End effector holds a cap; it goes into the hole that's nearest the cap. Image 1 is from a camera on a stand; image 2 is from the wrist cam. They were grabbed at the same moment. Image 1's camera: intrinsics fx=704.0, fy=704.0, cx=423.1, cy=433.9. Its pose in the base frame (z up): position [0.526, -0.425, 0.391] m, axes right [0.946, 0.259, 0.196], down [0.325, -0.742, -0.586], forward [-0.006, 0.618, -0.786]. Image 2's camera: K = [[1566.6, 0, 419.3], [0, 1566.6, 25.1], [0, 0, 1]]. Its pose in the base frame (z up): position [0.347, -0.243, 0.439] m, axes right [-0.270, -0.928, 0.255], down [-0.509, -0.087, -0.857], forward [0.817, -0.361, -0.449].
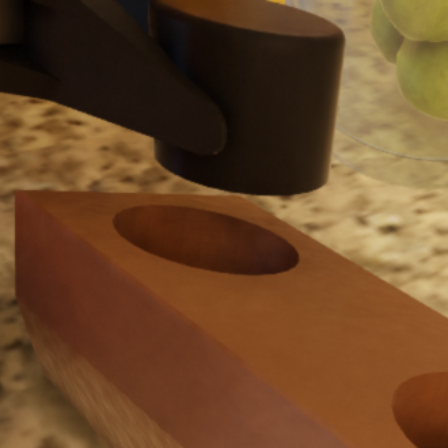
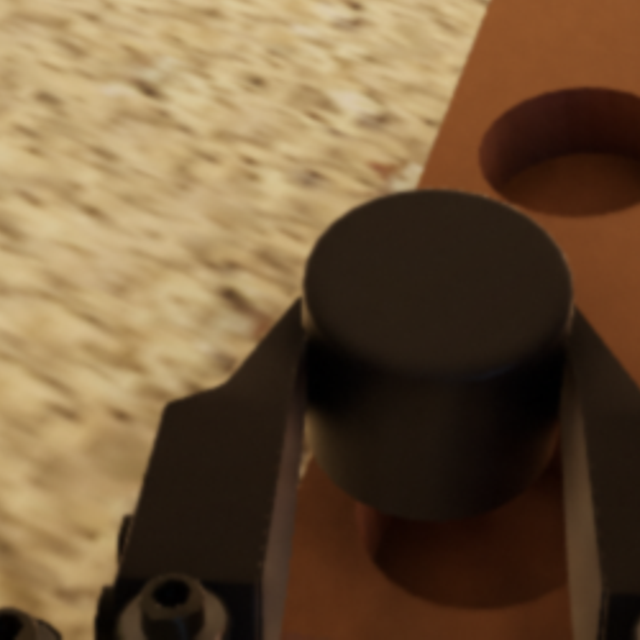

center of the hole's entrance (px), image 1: [210, 237]
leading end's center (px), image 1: [244, 161]
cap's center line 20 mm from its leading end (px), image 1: [249, 39]
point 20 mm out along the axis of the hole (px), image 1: [225, 125]
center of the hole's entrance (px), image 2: [485, 495]
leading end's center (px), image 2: [431, 415]
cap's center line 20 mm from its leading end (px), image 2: [437, 297]
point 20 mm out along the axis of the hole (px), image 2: [469, 385]
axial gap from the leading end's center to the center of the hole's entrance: 14 mm
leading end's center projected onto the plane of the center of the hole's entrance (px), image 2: [444, 492]
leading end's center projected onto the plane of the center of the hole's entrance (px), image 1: [232, 236]
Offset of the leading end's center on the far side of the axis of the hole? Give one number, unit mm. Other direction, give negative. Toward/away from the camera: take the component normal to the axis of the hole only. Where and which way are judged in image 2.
2
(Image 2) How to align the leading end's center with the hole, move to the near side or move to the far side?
near side
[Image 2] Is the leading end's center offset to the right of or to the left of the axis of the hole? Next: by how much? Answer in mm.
left, 5 mm
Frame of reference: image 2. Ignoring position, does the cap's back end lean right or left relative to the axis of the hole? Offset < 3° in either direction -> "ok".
right
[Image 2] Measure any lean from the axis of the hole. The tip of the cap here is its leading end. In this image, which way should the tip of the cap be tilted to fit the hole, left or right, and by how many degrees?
Right, 9 degrees
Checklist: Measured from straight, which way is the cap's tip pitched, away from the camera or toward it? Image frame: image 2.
The tip is pitched 2° away from the camera.
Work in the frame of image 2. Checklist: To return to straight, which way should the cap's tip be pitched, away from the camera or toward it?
The tip should be pitched 2° toward the camera.
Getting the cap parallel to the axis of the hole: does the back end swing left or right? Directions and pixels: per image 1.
right
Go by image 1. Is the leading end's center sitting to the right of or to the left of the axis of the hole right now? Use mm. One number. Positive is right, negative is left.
4
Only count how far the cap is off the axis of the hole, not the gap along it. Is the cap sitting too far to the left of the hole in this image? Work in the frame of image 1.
No
